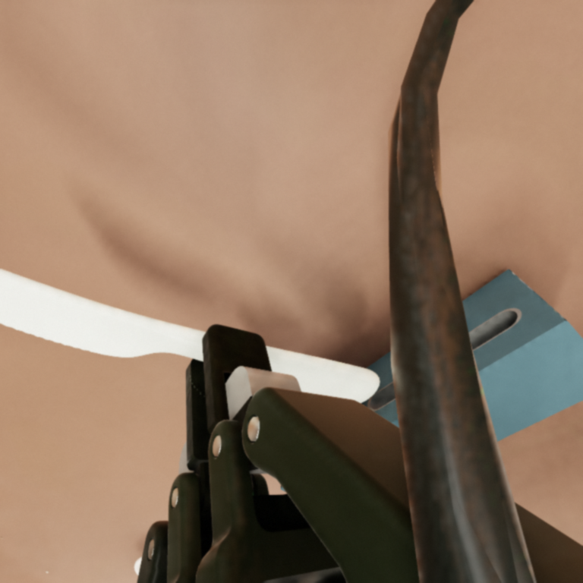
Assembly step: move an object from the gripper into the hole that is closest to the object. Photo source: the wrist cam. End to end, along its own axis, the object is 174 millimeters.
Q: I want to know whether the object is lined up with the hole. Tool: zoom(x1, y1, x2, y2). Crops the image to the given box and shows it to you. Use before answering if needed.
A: zoom(230, 270, 460, 500)
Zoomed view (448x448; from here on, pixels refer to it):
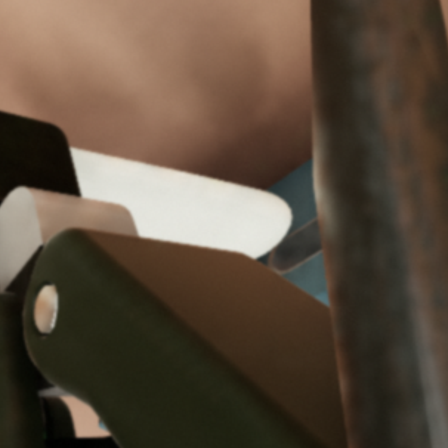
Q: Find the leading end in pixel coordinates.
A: (276, 238)
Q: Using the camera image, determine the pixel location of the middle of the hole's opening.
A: (313, 237)
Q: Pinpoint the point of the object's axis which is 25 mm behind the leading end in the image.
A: (194, 215)
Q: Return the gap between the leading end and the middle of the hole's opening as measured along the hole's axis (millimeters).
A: 8
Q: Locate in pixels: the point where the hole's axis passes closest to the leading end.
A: (291, 220)
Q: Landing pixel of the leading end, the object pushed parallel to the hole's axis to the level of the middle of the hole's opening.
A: (298, 255)
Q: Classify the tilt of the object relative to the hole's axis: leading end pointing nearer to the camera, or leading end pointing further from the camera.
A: Further
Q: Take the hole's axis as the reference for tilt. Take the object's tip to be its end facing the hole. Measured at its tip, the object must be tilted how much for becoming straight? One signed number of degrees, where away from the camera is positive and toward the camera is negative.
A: -8°
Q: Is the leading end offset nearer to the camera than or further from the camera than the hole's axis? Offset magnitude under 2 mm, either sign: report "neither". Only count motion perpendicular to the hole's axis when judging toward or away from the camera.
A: neither
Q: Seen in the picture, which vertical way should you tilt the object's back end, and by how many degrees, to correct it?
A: Up, 16°
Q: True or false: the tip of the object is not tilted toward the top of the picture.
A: False
